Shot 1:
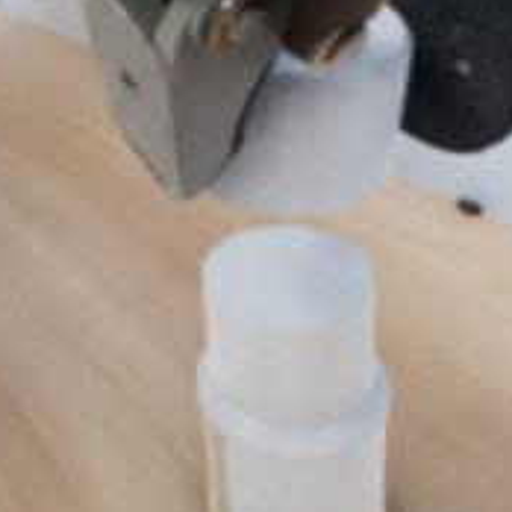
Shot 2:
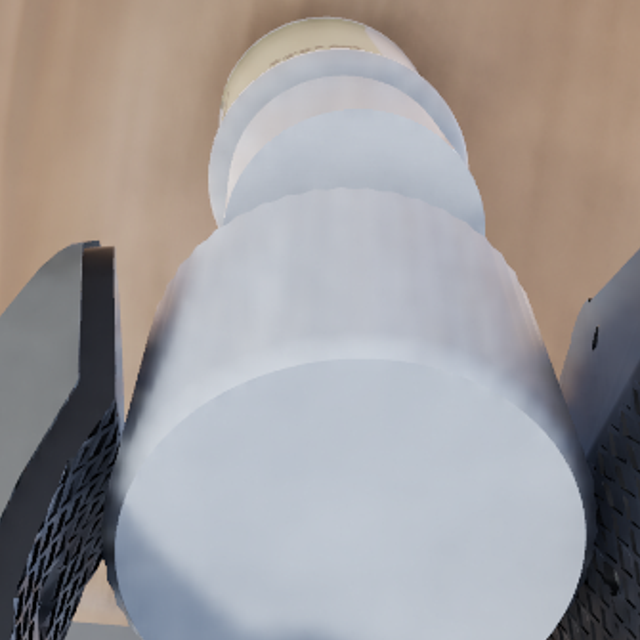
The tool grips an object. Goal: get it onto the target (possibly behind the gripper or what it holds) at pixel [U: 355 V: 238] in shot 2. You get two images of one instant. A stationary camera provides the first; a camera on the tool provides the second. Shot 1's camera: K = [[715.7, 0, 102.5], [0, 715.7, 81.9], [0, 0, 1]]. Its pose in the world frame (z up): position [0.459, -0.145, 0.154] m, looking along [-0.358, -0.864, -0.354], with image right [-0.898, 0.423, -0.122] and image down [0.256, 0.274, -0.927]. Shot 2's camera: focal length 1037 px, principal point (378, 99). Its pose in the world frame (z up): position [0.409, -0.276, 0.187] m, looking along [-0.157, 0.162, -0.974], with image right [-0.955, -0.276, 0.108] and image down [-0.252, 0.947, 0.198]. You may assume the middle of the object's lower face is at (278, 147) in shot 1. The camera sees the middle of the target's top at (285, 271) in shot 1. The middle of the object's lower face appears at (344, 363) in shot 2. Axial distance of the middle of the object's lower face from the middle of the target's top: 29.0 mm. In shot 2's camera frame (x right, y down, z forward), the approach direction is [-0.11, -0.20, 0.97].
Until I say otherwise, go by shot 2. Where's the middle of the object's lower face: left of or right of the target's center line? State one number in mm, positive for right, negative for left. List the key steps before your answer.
Leading end at (344, 363), target at (355, 238)
Gap along the axis ≈ 29.0 mm
Pushed straight on, it lands at (326, 257)
Its miss has a component of 32.9 px left
Scale that way ≈ 8.26 px/mm
Offset = 32.9 / 8.26 = 4.0 mm
So: -4.0
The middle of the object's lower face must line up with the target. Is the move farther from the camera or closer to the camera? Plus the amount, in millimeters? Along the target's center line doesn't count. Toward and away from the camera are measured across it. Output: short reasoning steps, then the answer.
Shot 2: leading end at (344, 363), target at (355, 238)
Shot 1: leading end at (278, 147), target at (285, 271)
Let g be the gap along the axis, d the offset away from shot 2's camera, and s the offset to the right in shot 2
s ≈ -4.0 mm
In shot 2 it looks 11.1 mm out along the axis: 0.34 g + 0.94 d + 0.04 s = 11.1
In shot 1 it looks 20.9 mm out along the axis: 0.81 g - 0.25 d + 0.53 s = 20.9
Solving: g = 28.9 mm, d = 1.5 mm
So: closer, 1.5 mm
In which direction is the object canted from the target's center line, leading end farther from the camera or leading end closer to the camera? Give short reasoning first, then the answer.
Leading end at (344, 363)
20 mm back along its center line: (351, 518)
If it were straight, that would be at (364, 482)
The difference has a component of 33.5 px farther from the camera
At about 11.84 px/mm, that's 33.5 / 11.84 = 2.8 mm
Its back end leans asin(2.8 / 20) = 8° that way, so its leading end points closer to the camera
So: closer
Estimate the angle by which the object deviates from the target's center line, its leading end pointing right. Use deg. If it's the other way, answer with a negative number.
4
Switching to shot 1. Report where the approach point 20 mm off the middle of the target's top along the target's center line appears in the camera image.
(282, 180)
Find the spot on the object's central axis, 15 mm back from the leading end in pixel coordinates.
(284, 71)
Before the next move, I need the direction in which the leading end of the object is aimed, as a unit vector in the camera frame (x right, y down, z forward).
[0.06, 0.87, 0.49]
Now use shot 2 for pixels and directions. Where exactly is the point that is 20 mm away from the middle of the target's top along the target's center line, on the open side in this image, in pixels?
(372, 302)
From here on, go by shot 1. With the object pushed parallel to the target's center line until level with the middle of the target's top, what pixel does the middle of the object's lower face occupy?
(284, 285)
